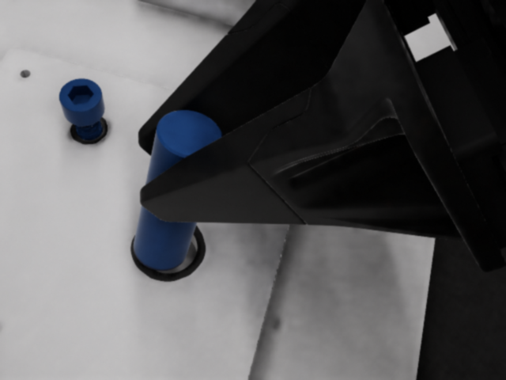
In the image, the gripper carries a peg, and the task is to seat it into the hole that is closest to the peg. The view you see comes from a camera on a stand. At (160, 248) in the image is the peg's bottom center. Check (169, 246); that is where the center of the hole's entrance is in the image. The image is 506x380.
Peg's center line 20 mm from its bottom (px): (170, 207)
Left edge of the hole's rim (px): (140, 249)
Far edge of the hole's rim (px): (166, 221)
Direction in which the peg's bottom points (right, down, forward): [-0.25, 0.62, 0.74]
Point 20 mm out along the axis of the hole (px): (166, 217)
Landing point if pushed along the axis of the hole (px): (160, 252)
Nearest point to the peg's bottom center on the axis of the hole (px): (168, 243)

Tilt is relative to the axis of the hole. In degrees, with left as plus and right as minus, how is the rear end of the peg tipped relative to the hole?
-11°

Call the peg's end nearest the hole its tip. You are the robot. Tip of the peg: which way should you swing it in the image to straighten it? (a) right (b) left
a

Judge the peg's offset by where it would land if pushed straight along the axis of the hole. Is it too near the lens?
Yes

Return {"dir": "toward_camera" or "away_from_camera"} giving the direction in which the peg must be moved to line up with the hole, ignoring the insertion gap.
{"dir": "away_from_camera"}

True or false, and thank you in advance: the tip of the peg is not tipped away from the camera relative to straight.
True
